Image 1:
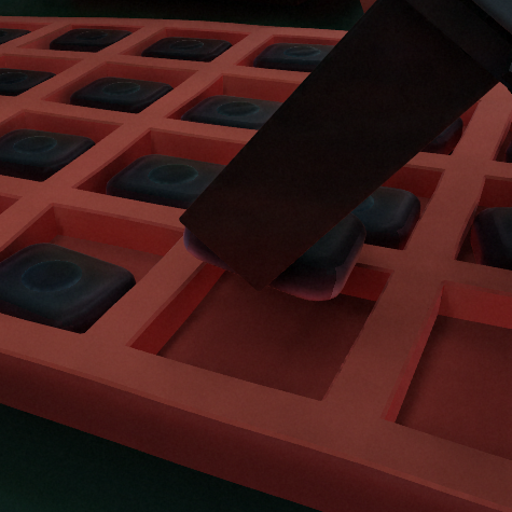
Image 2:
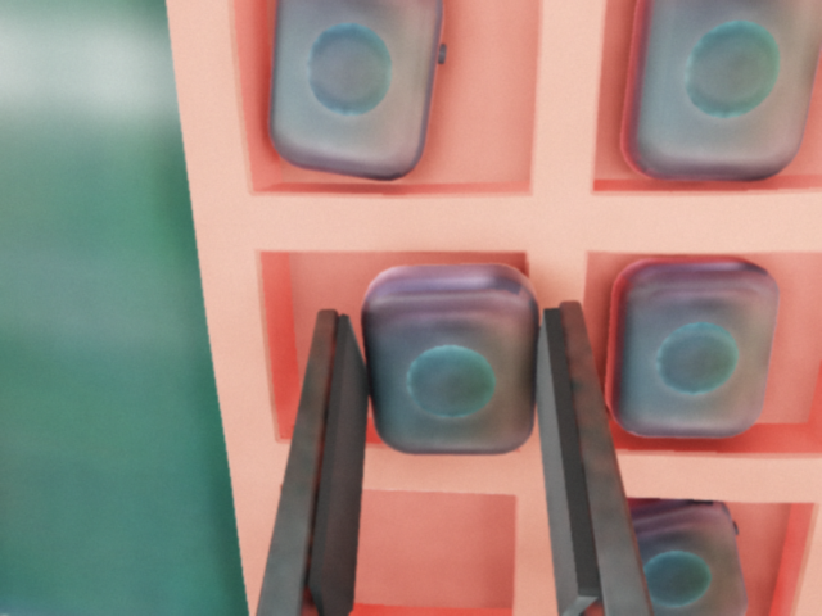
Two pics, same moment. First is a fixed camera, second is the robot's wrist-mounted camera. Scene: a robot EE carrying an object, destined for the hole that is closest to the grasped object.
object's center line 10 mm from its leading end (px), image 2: (450, 376)
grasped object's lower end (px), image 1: (270, 249)
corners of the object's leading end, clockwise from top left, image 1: (220, 197), (364, 247), (330, 312), (172, 252)
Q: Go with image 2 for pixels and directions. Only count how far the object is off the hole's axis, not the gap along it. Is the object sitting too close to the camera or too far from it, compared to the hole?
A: Too close
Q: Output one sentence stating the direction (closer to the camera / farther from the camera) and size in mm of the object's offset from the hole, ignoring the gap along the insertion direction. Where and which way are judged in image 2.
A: The object is 7 mm closer to the camera.
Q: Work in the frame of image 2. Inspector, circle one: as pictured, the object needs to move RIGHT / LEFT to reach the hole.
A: Left
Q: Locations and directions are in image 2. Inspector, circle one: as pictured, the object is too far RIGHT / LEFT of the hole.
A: Right
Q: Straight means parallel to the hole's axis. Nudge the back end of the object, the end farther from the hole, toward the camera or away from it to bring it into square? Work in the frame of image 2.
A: Toward the camera
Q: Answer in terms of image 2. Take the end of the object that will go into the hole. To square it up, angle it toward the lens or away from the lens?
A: Away from the lens
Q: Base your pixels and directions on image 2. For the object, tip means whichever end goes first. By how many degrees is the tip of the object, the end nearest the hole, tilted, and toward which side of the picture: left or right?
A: 2° to the left
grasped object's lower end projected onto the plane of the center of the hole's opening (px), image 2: (452, 338)
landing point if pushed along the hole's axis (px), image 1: (270, 278)
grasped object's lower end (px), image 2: (451, 352)
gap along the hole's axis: 10 mm
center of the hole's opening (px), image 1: (267, 306)
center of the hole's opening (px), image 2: (394, 354)
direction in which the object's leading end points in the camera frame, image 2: [0.08, -0.48, 0.87]
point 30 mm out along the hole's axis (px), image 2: (378, 406)
